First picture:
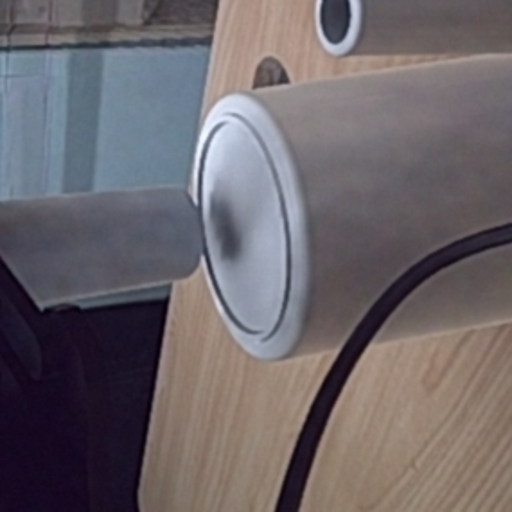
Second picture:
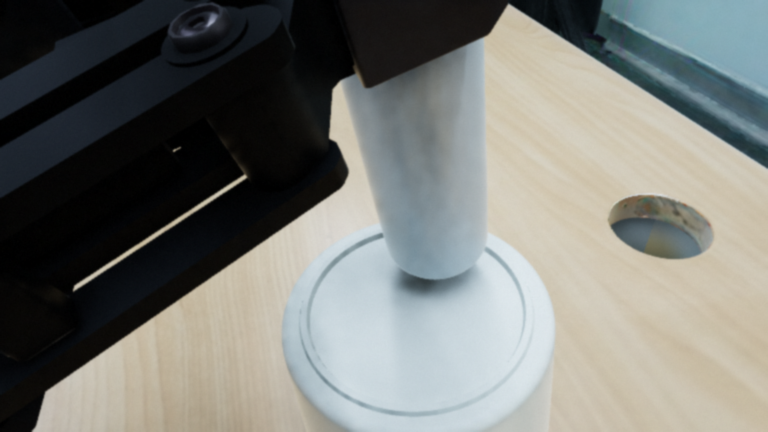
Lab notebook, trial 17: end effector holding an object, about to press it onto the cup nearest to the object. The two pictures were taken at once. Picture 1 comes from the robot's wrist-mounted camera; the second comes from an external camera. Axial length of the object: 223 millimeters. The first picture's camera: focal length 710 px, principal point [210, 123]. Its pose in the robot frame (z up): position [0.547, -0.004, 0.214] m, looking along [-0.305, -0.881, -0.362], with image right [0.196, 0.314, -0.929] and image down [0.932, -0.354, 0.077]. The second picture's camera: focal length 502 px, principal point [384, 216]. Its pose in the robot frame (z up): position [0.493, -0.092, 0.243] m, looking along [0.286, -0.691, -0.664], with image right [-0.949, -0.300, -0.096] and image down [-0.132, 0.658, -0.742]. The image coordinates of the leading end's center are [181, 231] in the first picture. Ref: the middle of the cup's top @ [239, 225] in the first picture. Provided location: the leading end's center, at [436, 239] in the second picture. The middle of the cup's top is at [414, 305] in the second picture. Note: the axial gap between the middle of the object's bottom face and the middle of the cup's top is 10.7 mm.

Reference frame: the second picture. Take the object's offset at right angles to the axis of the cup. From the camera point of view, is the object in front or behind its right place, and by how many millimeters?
Behind, 11.5 mm

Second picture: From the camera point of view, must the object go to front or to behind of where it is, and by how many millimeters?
To front, 11.5 mm

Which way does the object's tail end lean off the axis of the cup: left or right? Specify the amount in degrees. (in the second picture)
left, 4 deg

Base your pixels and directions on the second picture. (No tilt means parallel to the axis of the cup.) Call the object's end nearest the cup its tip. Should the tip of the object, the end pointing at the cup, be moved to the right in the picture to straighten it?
No

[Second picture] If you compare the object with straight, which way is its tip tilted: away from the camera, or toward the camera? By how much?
Away from the camera, 9 degrees

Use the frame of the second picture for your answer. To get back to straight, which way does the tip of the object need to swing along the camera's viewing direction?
Toward the camera
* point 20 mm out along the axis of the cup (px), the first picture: [161, 236]
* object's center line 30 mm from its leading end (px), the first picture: [70, 246]
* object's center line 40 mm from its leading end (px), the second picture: [417, 110]
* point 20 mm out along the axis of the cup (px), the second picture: [409, 247]
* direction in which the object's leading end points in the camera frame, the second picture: [0.17, 0.62, 0.77]
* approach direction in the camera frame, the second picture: [0.10, 0.74, 0.66]
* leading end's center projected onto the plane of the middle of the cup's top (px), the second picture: [437, 268]
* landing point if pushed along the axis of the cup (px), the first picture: [220, 226]

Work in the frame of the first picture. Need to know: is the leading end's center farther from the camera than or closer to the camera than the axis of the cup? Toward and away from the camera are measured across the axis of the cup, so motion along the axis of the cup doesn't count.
farther

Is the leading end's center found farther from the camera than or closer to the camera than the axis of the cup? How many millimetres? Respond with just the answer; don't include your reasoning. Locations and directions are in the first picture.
farther, 13.2 mm
